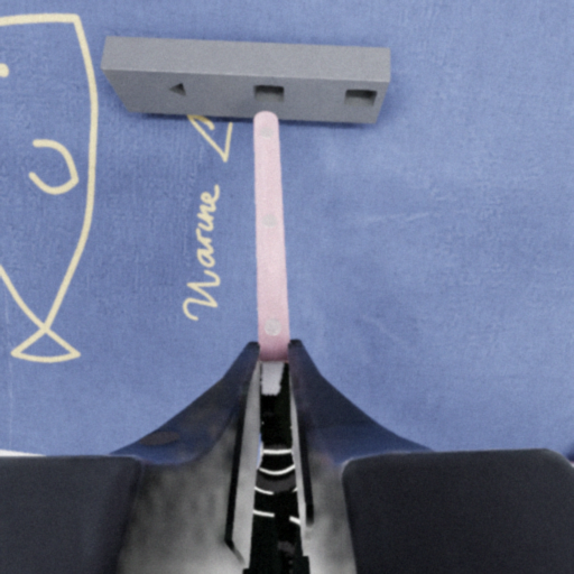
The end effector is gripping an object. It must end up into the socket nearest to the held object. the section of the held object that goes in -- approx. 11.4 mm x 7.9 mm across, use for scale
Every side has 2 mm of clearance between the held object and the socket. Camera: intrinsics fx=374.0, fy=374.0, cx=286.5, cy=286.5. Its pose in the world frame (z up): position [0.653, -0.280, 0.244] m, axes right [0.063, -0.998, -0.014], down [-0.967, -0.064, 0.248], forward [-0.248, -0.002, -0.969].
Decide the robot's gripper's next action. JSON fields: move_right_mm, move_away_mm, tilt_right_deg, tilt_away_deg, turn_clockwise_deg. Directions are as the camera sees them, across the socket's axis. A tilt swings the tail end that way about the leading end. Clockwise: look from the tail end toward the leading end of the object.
{"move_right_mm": 0.7, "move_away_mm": 8.4, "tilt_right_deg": -5, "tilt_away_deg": 8, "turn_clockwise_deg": -6}
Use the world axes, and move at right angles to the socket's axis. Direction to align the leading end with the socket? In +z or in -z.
-z
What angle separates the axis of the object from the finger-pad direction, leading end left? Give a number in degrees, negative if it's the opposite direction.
1
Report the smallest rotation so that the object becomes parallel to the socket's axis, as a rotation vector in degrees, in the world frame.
[-3, -8, -5]
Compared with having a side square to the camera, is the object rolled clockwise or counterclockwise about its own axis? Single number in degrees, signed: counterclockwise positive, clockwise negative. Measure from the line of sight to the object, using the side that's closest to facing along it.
-3
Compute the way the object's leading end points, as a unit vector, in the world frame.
[0.82, 0.10, -0.56]
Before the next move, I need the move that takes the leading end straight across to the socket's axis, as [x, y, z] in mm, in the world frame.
[-3.8, 0.1, -7.5]
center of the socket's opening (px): (268, 94)
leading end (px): (265, 116)
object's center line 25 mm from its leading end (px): (267, 159)
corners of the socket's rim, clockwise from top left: (252, 84), (283, 86), (284, 102), (255, 101)
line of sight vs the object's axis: 45°
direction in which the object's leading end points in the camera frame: [-0.05, -0.94, 0.34]
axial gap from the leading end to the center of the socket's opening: 19.4 mm
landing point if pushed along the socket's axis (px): (268, 81)
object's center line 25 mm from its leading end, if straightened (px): (261, 163)
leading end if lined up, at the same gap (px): (266, 127)
